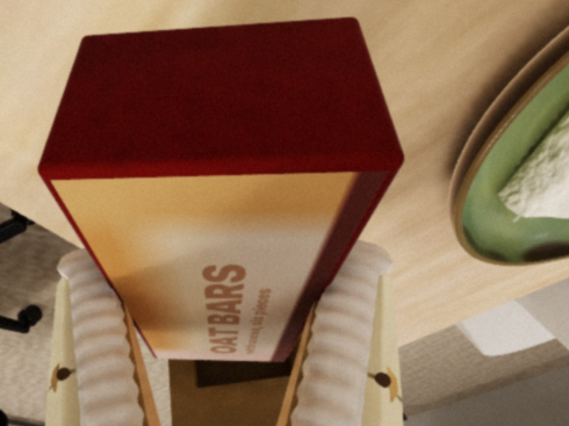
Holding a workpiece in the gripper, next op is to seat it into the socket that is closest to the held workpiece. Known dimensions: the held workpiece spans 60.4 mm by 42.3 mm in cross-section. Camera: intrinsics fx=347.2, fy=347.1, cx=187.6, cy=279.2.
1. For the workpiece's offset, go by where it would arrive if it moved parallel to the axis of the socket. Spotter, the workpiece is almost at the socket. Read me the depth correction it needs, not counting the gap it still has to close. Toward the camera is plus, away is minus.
-4 mm
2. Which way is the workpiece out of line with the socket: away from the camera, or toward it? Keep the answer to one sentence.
It is out of line toward the camera.
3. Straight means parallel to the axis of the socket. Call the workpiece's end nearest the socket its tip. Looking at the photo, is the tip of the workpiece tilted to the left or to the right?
To the left.
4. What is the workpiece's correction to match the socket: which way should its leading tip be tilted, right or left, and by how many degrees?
Right, 2 degrees
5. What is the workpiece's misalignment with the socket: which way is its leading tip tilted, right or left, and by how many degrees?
Left, 2 degrees
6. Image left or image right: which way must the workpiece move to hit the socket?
Image right
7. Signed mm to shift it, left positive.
-14 mm
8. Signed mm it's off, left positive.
14 mm
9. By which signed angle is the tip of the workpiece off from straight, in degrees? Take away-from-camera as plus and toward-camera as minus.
+13°
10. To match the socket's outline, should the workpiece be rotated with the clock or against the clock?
against
